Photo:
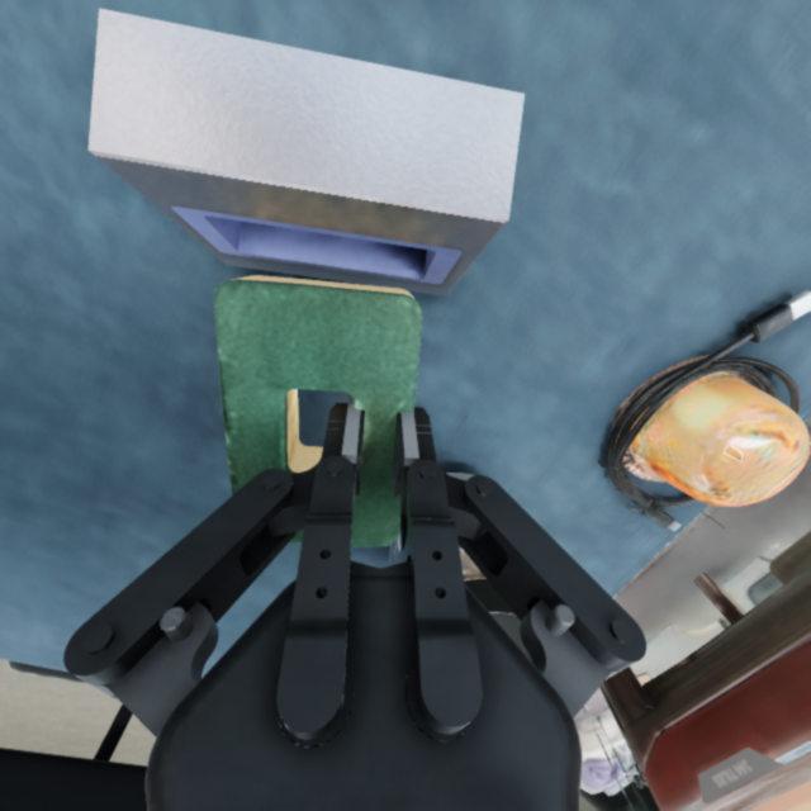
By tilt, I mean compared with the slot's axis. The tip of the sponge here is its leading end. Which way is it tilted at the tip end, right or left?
left

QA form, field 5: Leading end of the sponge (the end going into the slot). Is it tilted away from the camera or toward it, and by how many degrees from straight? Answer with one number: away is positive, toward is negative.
-18°

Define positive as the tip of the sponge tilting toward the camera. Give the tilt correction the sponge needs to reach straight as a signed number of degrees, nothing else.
-18

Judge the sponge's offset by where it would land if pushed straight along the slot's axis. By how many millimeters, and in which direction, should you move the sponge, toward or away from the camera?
3.4 mm toward the camera
